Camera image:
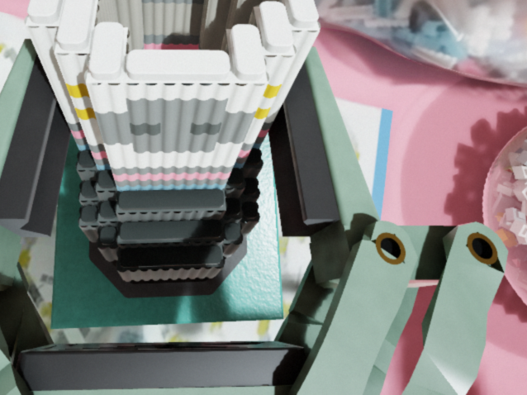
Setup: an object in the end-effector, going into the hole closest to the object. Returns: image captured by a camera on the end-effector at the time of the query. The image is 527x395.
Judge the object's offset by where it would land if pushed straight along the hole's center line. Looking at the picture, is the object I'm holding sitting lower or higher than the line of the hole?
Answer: higher

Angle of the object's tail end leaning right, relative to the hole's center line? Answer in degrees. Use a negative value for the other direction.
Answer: 1

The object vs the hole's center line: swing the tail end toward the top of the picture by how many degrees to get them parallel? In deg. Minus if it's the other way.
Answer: -22

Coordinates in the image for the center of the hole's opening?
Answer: (168,194)

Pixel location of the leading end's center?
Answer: (169,178)

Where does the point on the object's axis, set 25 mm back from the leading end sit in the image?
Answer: (170,157)

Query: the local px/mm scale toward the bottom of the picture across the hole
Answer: 2.1

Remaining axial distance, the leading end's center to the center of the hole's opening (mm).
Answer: Can't tell exactly when looking along the axis: about 11 to 30 mm. A look from the side would settle it.

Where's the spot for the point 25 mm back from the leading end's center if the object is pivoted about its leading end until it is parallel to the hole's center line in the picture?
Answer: (168,183)

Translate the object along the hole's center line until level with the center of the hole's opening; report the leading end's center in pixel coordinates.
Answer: (170,175)
